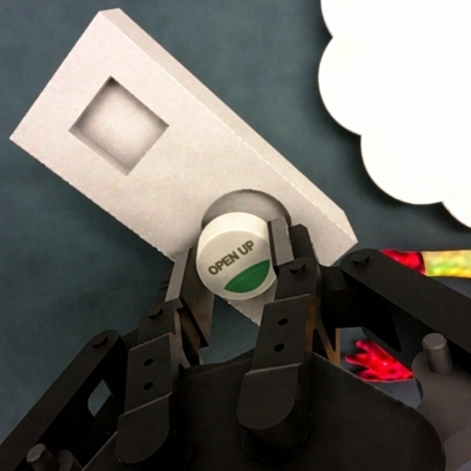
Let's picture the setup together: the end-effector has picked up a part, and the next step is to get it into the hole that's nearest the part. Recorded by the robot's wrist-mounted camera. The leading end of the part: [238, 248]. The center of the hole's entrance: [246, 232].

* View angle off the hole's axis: 26 degrees
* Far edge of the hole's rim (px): [246, 272]
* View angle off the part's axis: 28 degrees
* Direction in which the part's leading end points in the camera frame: [0.02, -0.44, 0.90]
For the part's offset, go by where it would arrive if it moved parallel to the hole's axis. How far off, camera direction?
5.3 mm too far from the camera.
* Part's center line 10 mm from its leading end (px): [237, 260]
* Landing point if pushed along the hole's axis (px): [238, 244]
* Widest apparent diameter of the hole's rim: 93 px
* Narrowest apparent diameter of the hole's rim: 83 px
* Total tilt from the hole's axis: 1 degree
